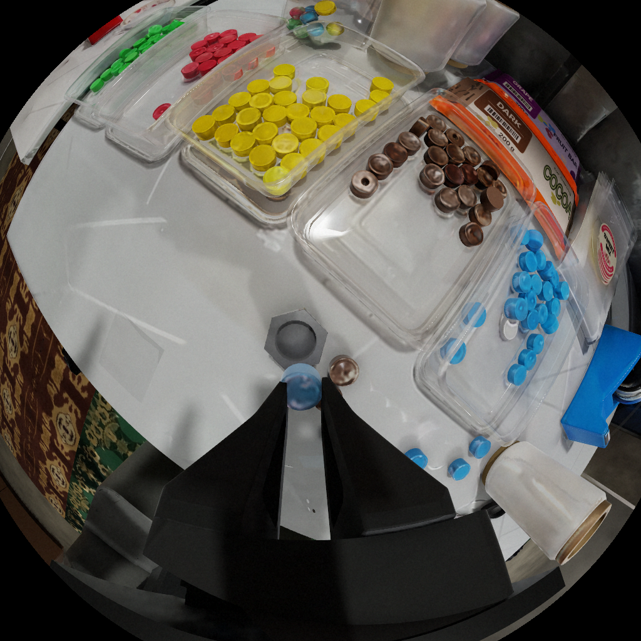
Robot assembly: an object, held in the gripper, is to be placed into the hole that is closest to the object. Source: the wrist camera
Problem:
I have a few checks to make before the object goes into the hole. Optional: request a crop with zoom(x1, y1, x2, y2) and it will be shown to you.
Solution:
zoom(230, 290, 390, 450)
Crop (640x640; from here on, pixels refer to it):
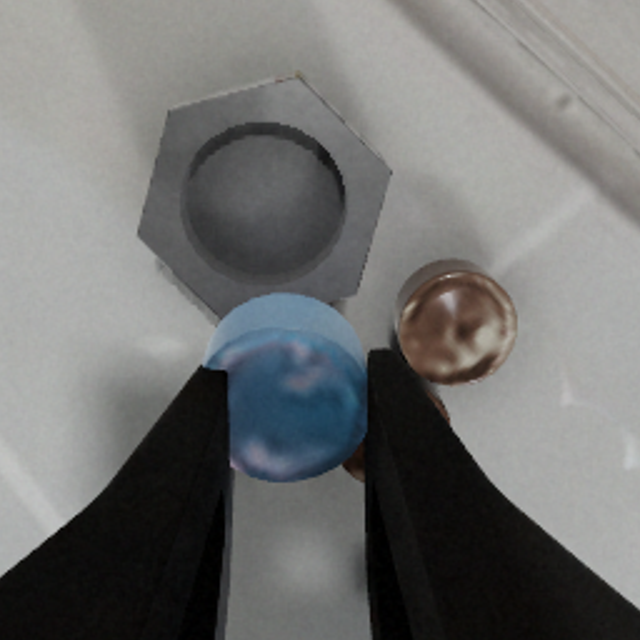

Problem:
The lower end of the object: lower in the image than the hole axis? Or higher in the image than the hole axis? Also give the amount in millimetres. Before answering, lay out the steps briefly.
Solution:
Leading end at (285, 365), hole at (262, 205)
Gap along the axis ≈ 21.9 mm
Pushed straight in, it lands at (287, 316)
Its miss has a component of 111.9 px down in the image
Scale that way ≈ 6.98 px/mm
Offset = 111.9 / 6.98 = 16.0 mm
So: Lower, 16.0 mm

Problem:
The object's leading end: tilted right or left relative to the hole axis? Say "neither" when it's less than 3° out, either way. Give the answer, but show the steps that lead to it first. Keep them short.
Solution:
Leading end at (285, 365)
10 mm back along its center line: (283, 402)
If it were straight, that would be at (283, 393)
The difference has a component of 0.9 px left
At about 9.04 px/mm, that's 0.9 / 9.04 = 0.1 mm
Its rear end leans asin(0.1 / 10) = 1° that way, so its leading end points right
So: neither

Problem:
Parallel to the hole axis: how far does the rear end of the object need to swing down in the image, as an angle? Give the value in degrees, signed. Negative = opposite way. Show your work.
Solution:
Leading end at (285, 365)
10 mm back along its center line: (283, 402)
If it were straight, that would be at (283, 393)
The difference has a component of 9.2 px down in the image
At about 8.39 px/mm, that's 9.2 / 8.39 = 1.1 mm
Its rear end leans asin(1.1 / 10) = 6° that way, so its leading end points up in the image
So: -6

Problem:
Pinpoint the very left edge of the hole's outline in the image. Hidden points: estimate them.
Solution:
(179, 205)

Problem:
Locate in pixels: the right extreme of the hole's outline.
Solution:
(347, 204)

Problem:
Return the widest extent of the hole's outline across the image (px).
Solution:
168 px

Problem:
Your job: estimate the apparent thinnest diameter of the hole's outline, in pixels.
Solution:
164 px

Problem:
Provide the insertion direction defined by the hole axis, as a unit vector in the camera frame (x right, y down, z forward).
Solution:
[-0.06, -0.08, 0.99]

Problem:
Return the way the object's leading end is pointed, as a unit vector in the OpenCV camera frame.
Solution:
[-0.05, -0.19, 0.98]

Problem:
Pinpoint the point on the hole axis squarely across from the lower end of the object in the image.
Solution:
(256, 235)
